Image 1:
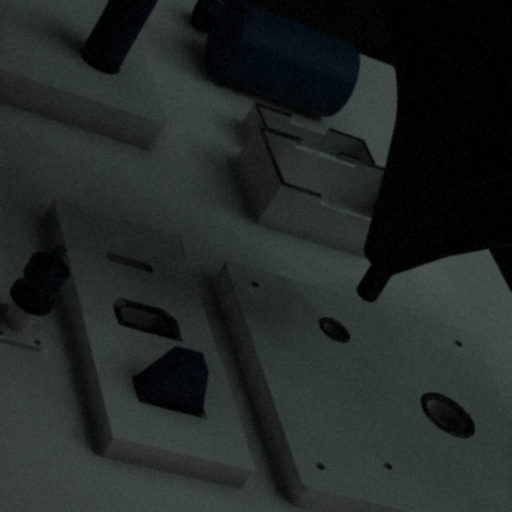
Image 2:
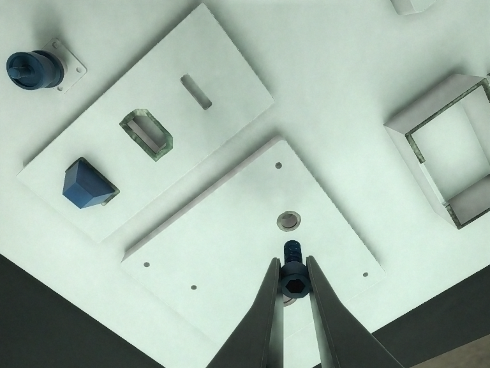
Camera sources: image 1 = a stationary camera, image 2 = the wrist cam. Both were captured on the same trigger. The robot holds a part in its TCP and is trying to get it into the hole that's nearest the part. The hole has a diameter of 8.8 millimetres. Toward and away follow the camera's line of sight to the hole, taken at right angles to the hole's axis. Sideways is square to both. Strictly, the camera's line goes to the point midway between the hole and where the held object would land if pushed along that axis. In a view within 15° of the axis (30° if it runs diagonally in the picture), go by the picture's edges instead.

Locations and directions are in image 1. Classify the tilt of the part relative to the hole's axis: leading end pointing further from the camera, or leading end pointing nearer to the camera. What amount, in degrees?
10° further

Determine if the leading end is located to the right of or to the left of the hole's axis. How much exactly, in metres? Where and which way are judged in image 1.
0.002 m right

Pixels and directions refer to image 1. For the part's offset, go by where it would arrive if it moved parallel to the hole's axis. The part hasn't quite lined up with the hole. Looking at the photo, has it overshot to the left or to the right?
It has overshot to the right.

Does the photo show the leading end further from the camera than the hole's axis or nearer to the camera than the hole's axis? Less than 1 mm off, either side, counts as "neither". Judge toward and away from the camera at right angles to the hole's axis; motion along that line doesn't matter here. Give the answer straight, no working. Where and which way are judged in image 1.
nearer

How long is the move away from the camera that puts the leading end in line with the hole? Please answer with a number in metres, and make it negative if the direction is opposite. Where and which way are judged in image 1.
0.003
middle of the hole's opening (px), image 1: (334, 329)
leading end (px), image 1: (366, 294)
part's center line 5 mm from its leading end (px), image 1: (372, 284)
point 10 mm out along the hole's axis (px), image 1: (348, 308)
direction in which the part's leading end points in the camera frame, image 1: [-0.39, 0.69, 0.61]
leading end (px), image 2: (292, 246)
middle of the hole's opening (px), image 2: (289, 221)
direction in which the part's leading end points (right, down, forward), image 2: [0.10, -0.37, 0.93]
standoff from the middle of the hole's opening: 0.020 m
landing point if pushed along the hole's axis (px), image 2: (284, 225)
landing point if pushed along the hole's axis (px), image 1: (337, 336)

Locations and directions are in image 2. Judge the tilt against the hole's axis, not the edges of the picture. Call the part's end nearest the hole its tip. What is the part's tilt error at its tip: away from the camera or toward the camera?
The tip is off by 6° away from the camera.

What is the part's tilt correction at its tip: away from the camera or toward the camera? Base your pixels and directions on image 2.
The tip needs 6° toward the camera.

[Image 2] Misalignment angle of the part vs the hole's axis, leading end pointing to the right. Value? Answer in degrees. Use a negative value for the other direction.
9

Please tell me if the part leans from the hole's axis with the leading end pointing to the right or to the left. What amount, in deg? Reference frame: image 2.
9° right
